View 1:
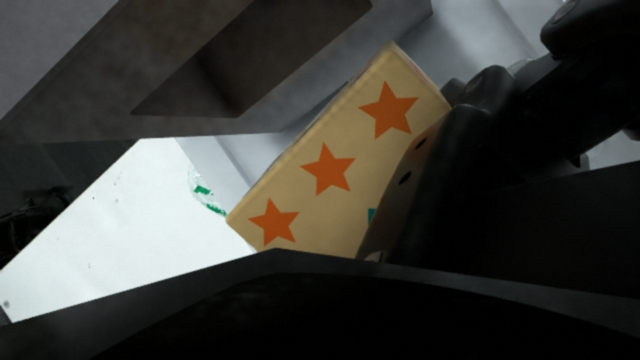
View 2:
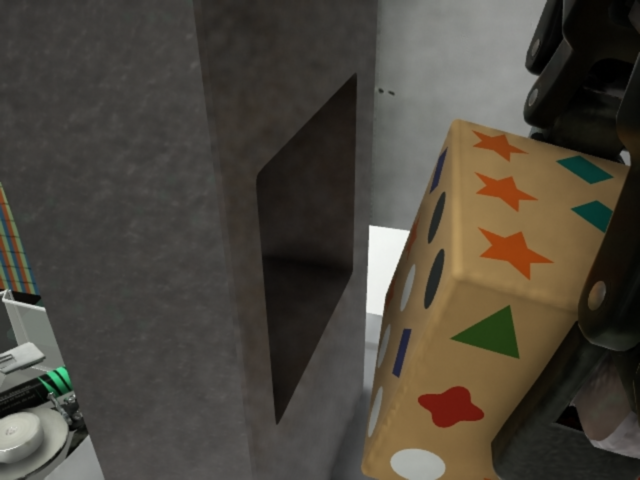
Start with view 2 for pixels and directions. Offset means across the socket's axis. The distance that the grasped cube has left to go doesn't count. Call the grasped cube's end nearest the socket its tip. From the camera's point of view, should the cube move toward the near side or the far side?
Toward the near side.

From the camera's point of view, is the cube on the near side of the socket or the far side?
The far side.

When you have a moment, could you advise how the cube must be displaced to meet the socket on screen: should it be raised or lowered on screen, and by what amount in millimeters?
Raised, 7.2 mm

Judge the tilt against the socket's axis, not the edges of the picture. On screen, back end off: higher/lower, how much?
Lower, 6°

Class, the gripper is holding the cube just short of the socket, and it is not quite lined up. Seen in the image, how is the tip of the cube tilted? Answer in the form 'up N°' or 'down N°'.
up 6°

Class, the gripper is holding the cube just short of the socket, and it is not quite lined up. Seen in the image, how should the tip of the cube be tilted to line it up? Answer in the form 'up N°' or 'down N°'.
down 6°

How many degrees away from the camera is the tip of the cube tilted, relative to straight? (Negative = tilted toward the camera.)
-15°

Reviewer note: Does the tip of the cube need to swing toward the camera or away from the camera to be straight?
The tip needs to swing 15° away from the camera.

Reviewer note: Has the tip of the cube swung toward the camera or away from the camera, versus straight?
The tip has swung 15° toward the camera.
